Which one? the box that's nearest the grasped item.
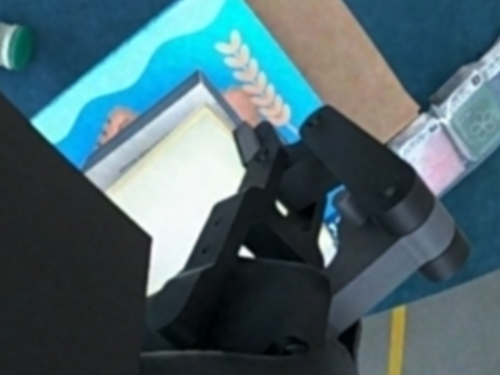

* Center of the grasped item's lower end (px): [204, 220]
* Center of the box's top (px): [219, 229]
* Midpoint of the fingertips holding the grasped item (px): [183, 204]
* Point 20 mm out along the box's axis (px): [222, 253]
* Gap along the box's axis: 0.0021 m
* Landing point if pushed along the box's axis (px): [204, 217]
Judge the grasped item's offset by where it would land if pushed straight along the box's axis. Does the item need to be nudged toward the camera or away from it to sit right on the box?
Away from it
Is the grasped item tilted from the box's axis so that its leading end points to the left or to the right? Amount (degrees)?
Left, 1°
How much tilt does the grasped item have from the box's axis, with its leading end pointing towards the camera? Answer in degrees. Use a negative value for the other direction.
0
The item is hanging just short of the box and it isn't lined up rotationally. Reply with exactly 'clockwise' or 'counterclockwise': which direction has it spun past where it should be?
counterclockwise
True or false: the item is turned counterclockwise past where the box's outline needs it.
True
